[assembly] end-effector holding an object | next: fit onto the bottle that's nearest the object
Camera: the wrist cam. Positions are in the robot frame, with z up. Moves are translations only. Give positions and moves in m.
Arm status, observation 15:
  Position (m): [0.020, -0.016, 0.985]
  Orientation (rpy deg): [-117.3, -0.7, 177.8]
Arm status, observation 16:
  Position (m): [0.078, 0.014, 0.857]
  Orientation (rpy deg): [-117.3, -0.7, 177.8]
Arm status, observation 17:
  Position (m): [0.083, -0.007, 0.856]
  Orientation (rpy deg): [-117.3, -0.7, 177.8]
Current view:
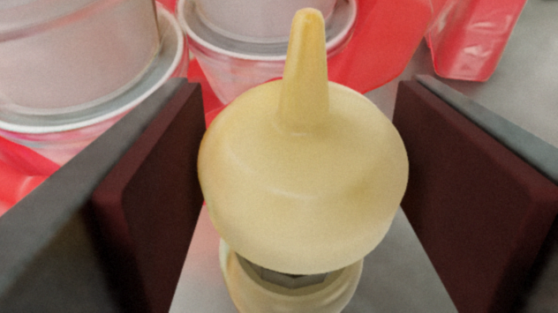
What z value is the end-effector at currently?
0.856 m

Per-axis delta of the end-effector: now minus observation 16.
[0.005, -0.021, -0.001]
